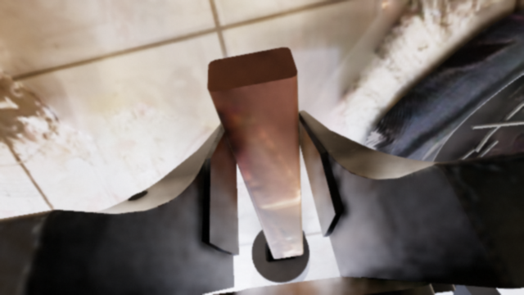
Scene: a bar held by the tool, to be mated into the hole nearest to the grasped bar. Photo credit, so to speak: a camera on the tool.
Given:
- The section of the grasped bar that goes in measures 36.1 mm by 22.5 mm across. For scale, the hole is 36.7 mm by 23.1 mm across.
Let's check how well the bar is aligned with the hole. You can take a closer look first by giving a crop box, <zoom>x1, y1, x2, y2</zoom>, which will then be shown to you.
<zoom>250, 190, 350, 290</zoom>
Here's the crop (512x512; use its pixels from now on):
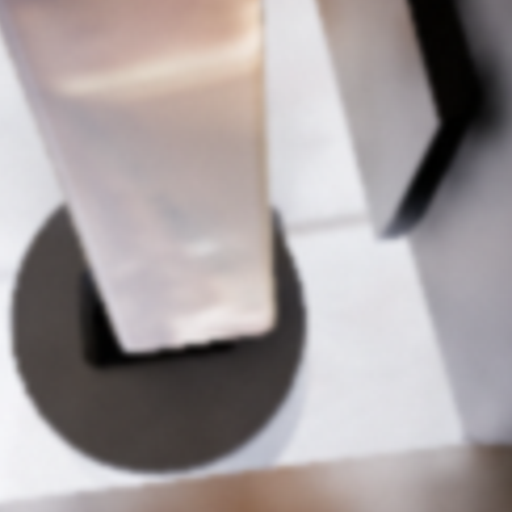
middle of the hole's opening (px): [155, 310]
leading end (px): [190, 292]
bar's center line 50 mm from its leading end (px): [175, 219]
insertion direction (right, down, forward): [0.16, 0.61, 0.78]
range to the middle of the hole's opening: 33.9 cm
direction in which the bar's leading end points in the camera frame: [0.14, 0.60, 0.79]
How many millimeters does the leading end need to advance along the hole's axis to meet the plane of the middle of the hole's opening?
Can't tell exactly at this size: probably 1 to 36 mm. A closer look would help.
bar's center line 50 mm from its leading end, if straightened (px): [169, 216]
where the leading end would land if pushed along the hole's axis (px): [195, 310]
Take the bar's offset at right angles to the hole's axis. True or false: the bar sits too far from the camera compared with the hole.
False
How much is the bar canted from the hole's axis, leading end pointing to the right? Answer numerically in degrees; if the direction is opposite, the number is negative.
-1
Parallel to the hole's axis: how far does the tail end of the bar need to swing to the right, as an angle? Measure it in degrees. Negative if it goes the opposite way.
-1
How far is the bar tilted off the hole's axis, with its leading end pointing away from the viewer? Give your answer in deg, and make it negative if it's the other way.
1
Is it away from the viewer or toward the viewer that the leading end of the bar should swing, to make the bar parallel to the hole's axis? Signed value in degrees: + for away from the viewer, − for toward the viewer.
-1
